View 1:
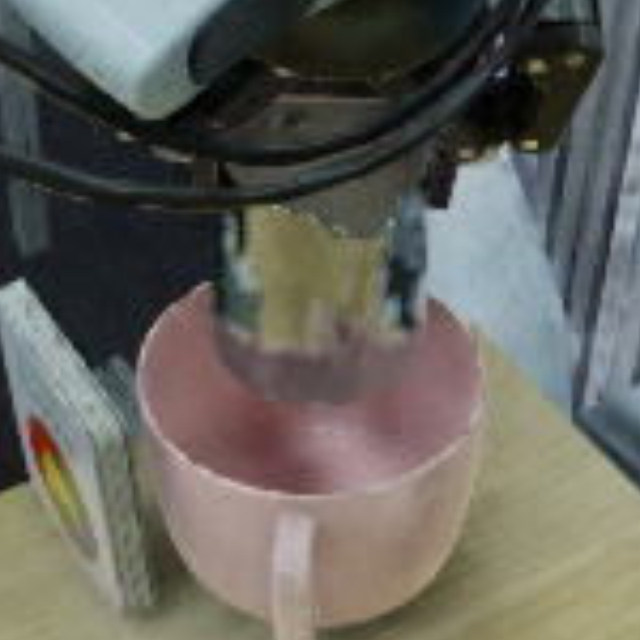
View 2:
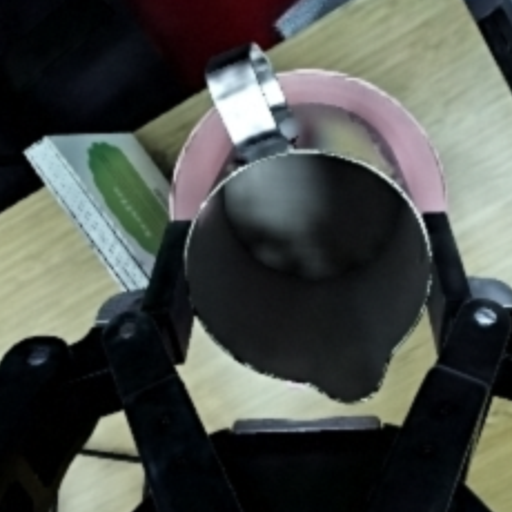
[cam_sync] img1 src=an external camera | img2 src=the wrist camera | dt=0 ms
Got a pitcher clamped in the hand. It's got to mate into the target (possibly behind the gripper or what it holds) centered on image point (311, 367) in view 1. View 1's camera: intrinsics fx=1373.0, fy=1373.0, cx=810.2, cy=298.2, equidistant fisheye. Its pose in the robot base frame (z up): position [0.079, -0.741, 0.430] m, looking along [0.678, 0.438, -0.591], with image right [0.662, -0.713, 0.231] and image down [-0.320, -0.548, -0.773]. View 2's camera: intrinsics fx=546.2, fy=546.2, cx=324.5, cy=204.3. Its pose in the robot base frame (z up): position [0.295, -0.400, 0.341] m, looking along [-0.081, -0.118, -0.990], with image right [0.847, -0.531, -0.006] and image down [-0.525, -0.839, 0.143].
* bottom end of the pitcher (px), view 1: (317, 321)
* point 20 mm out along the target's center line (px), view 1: (311, 323)
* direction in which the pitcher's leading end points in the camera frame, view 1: [-0.28, 0.68, 0.68]
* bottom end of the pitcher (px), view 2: (312, 195)
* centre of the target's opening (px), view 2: (309, 212)
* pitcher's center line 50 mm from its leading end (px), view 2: (310, 234)
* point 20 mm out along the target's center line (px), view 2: (307, 219)
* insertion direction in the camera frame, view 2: [0.01, -0.14, 0.99]
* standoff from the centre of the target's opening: 13.1 mm
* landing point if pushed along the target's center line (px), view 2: (313, 191)
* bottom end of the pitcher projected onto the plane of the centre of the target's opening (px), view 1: (316, 349)

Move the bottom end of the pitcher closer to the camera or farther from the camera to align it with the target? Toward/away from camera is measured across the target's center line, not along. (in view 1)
closer

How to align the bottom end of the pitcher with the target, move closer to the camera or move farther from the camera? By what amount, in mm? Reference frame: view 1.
closer, 9.3 mm

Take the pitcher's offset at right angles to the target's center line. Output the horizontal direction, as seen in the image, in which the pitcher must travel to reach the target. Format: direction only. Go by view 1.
left

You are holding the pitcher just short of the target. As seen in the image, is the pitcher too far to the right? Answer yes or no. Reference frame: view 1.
Yes

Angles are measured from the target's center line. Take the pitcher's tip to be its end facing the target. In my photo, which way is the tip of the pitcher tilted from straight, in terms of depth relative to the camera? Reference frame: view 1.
Away from the camera
